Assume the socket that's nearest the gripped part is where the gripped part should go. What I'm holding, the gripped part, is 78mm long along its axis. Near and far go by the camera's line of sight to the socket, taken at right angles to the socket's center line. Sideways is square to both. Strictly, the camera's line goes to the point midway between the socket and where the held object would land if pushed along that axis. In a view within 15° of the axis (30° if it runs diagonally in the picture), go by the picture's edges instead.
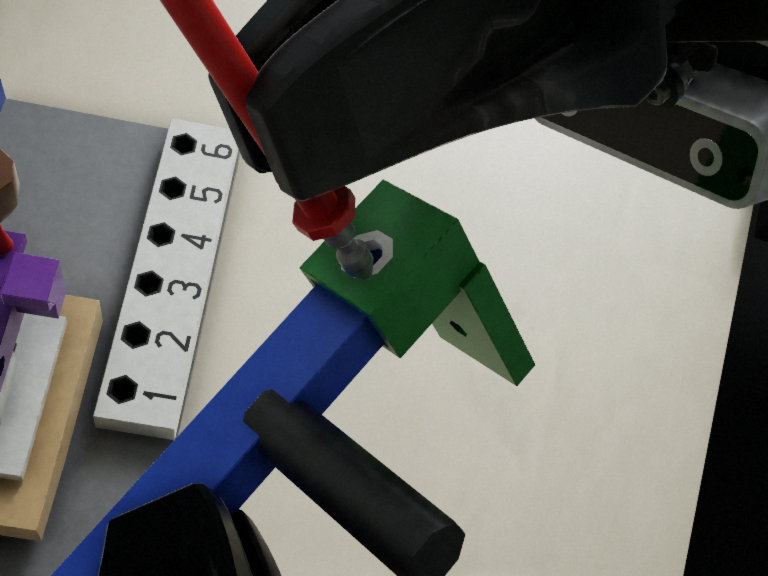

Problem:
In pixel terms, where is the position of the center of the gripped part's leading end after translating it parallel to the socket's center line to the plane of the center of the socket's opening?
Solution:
[371, 282]
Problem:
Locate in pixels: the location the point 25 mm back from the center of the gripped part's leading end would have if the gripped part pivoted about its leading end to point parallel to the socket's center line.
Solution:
[312, 191]
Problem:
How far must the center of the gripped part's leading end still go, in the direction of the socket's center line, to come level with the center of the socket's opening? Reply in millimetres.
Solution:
2.9 mm
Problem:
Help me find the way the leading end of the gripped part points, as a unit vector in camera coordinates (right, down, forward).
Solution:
[0.36, 0.56, 0.75]
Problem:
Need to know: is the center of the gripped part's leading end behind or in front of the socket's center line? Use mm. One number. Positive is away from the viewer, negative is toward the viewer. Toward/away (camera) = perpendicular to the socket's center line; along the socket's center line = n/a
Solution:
-7.0
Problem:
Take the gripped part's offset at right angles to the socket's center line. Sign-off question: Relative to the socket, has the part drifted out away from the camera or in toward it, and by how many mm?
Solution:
In toward the camera, 7.0 mm
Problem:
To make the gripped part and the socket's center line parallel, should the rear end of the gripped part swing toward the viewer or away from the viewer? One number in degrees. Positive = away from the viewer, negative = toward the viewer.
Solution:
1
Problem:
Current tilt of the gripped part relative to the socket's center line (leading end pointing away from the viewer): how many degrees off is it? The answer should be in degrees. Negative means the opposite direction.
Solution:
1
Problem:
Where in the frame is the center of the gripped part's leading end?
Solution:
[365, 273]
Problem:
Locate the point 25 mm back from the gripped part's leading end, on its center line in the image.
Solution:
[312, 192]
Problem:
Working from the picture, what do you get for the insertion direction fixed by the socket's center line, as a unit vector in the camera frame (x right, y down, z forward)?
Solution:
[0.36, 0.56, 0.74]
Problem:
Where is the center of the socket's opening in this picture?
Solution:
[367, 254]
